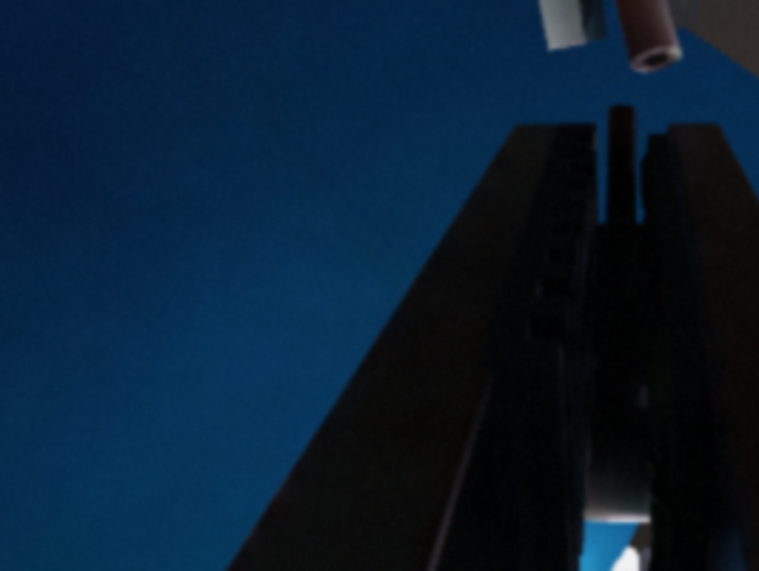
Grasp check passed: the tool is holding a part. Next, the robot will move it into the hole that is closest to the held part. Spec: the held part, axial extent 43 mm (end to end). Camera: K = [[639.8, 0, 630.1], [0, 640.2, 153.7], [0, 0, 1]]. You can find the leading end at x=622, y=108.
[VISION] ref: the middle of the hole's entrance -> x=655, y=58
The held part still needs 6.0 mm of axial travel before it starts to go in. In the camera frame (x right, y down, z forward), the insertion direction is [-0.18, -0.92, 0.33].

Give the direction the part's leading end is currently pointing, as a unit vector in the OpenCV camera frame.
[0.00, -0.93, 0.37]
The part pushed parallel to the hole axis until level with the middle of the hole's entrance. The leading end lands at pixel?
x=613, y=63
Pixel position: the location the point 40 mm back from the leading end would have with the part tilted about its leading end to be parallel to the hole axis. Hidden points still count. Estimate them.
x=694, y=476
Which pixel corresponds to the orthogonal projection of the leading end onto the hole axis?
x=665, y=102
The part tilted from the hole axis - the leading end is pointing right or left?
right
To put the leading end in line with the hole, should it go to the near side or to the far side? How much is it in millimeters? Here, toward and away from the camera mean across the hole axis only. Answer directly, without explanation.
far side, 1 mm
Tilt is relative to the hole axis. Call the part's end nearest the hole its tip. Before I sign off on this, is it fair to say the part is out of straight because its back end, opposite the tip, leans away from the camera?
No
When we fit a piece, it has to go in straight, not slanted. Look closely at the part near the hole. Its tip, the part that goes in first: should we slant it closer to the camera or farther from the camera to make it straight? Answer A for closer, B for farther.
A
